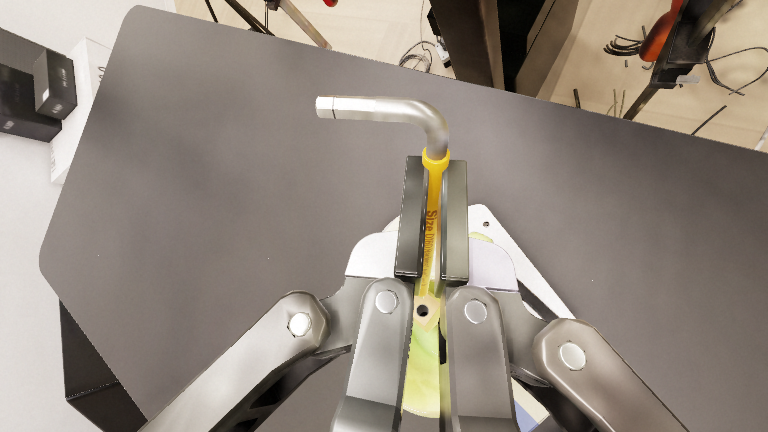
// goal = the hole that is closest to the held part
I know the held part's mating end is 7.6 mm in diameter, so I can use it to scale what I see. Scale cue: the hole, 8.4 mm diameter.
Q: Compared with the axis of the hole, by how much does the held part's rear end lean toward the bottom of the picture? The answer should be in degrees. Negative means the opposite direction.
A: -1
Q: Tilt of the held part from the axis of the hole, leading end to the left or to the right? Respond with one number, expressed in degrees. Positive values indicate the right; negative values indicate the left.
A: -6
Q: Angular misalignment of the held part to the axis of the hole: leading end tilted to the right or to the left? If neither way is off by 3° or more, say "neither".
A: Left
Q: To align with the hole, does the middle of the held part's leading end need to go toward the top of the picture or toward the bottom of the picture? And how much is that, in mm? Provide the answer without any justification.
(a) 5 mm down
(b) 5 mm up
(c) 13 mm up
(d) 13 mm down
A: a
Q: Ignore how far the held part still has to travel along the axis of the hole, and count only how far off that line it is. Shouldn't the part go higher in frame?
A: No
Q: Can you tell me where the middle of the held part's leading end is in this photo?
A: [421, 296]
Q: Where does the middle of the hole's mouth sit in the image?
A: [422, 310]
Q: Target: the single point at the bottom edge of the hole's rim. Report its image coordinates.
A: [422, 316]
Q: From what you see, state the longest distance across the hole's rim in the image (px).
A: 12 px
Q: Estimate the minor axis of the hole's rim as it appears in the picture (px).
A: 11 px
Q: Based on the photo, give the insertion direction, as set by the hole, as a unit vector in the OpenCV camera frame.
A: [0.19, 0.49, 0.85]
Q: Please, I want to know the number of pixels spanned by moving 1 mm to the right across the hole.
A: 1.4
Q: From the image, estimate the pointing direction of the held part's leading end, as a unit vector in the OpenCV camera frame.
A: [0.08, 0.51, 0.86]
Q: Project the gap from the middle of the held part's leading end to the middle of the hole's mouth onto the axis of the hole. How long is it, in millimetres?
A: Unclear when looking along the axis: roughly 3 to 27 mm. A side view would help.
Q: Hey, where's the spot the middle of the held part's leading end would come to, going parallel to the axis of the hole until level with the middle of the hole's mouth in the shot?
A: [423, 303]
